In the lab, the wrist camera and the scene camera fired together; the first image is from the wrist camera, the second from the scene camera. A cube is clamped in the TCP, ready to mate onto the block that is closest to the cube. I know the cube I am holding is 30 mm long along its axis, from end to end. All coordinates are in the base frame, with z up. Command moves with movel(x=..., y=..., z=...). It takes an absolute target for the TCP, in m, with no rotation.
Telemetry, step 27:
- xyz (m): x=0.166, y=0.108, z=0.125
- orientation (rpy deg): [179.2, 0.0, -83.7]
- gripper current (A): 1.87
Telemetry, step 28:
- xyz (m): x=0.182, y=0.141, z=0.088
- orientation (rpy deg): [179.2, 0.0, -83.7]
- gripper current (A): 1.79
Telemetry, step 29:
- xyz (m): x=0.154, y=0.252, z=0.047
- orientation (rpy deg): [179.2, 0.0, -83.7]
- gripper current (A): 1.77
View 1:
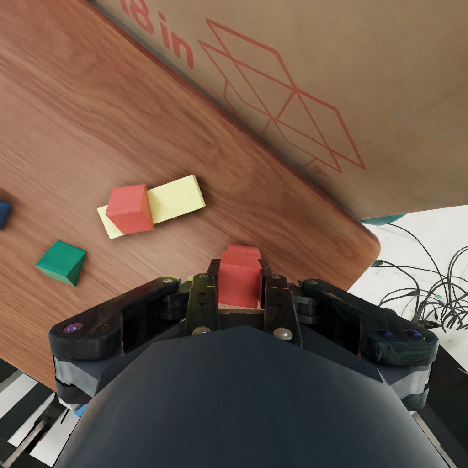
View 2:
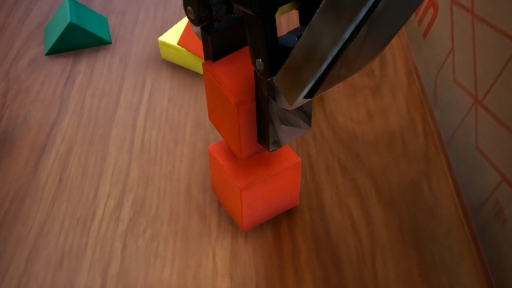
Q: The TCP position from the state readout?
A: x=0.154, y=0.252, z=0.047
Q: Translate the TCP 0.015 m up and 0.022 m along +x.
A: movel(x=0.176, y=0.252, z=0.062)
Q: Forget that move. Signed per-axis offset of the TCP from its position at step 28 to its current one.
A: x=-0.028, y=0.111, z=-0.041
